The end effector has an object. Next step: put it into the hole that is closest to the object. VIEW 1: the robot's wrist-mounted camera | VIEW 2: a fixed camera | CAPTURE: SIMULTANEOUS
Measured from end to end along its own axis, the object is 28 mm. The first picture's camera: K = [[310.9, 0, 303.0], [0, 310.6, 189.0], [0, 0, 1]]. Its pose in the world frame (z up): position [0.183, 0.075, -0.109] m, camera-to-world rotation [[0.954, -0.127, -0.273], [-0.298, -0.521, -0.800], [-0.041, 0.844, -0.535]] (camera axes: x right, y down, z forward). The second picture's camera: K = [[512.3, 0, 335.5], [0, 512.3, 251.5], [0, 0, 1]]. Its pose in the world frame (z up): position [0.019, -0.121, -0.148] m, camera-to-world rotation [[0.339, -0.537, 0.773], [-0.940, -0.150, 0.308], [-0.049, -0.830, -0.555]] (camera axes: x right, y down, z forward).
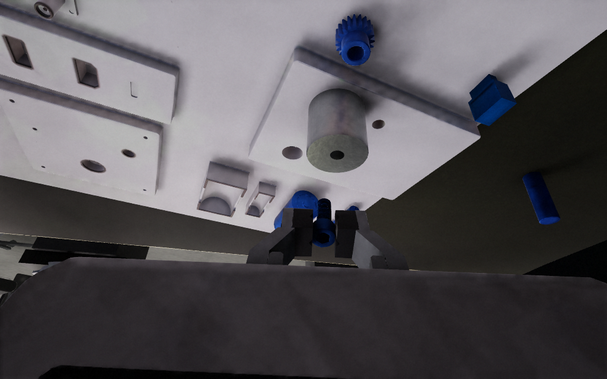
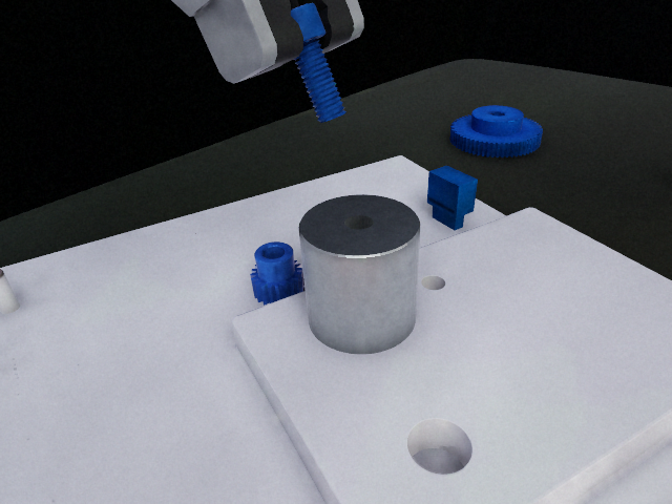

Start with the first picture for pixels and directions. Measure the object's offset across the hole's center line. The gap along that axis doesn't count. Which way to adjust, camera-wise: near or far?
Far.

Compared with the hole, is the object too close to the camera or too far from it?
Too close

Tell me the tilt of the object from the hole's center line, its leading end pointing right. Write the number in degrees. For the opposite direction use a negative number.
0

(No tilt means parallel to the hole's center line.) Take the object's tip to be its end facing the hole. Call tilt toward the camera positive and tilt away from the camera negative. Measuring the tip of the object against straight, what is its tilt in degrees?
-23°

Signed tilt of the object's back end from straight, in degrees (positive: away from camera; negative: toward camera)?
-23°
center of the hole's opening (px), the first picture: (337, 155)
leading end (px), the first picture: (324, 203)
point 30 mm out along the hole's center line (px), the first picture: (338, 196)
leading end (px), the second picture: (332, 118)
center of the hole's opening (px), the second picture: (359, 222)
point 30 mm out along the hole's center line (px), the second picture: (356, 131)
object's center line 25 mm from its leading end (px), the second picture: (295, 24)
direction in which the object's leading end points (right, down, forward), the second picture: [0.38, 0.87, 0.33]
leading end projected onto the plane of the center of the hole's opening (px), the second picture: (338, 231)
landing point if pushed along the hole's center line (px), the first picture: (324, 152)

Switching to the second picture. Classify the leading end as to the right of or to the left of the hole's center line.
left

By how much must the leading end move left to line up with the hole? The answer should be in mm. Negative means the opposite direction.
-6.5
